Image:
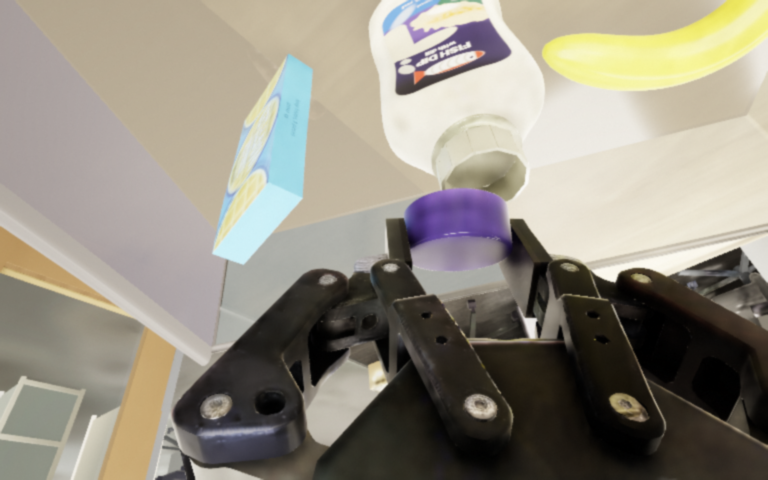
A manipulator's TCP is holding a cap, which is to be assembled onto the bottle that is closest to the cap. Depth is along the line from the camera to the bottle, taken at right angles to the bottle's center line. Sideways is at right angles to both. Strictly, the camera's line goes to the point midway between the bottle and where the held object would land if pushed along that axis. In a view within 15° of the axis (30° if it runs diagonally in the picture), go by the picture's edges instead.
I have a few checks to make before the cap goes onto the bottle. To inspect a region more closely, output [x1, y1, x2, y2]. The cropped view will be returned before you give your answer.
[360, 60, 660, 360]
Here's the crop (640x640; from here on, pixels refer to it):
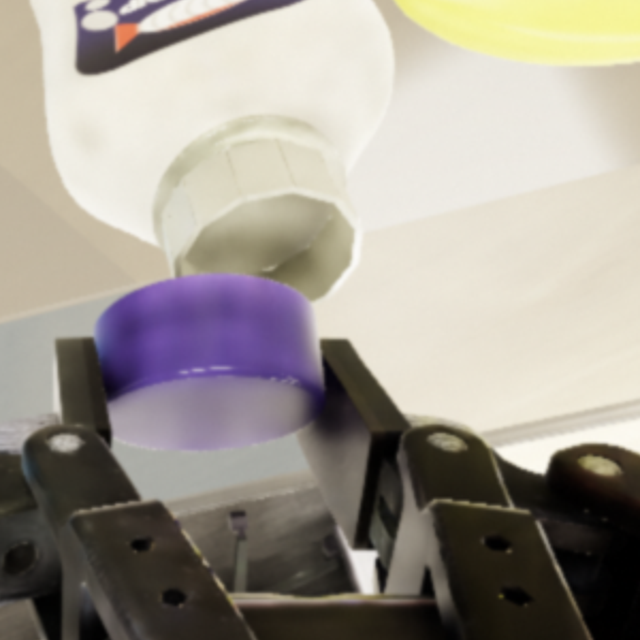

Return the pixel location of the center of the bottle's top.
(267, 263)

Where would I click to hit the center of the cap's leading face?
(200, 327)

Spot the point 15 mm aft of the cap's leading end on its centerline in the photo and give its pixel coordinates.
(206, 403)

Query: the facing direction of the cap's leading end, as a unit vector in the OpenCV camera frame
[-0.01, -0.93, 0.37]

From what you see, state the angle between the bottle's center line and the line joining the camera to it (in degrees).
46°

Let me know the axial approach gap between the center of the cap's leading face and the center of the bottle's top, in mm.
12.9 mm

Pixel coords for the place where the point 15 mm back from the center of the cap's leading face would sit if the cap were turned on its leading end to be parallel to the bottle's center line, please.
(216, 390)

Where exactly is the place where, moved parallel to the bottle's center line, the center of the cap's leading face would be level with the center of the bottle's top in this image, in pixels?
(188, 277)

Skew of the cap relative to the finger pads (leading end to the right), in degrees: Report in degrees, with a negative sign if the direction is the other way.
0

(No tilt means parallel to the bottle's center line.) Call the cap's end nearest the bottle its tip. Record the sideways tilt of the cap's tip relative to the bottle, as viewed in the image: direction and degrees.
Right, 10°

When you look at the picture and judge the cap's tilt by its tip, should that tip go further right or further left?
The tip should go further left.

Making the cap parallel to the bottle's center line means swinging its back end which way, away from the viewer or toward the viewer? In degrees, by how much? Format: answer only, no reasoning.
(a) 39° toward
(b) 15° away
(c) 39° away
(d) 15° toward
d

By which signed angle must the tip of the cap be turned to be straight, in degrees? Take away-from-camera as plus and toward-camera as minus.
+15°
